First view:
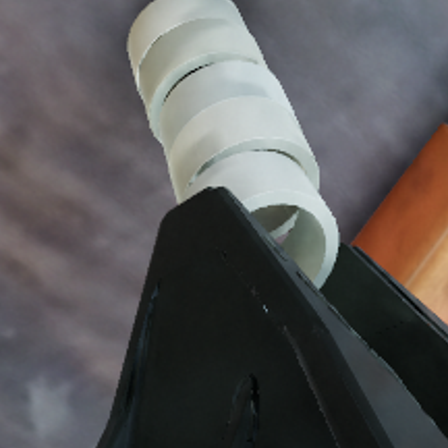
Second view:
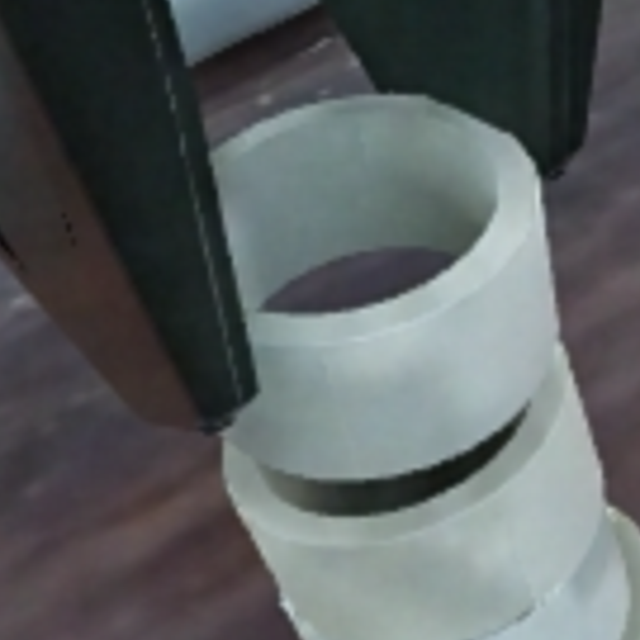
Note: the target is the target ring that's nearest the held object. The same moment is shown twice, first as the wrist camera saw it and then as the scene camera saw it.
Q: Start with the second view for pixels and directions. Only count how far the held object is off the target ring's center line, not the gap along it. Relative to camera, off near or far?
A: Far

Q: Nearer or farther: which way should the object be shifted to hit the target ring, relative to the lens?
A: Nearer

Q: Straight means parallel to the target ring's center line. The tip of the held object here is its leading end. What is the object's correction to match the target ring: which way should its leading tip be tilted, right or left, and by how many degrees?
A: Right, 6 degrees

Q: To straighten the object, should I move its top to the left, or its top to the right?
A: Top to the left

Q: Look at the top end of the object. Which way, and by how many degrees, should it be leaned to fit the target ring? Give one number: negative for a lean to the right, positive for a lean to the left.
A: +6°

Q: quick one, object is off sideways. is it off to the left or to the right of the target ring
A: to the right

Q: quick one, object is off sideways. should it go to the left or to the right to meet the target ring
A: to the left

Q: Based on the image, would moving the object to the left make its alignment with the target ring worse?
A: No

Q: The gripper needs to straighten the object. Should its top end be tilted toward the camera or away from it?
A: away

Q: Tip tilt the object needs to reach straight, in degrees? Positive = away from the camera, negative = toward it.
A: -7°
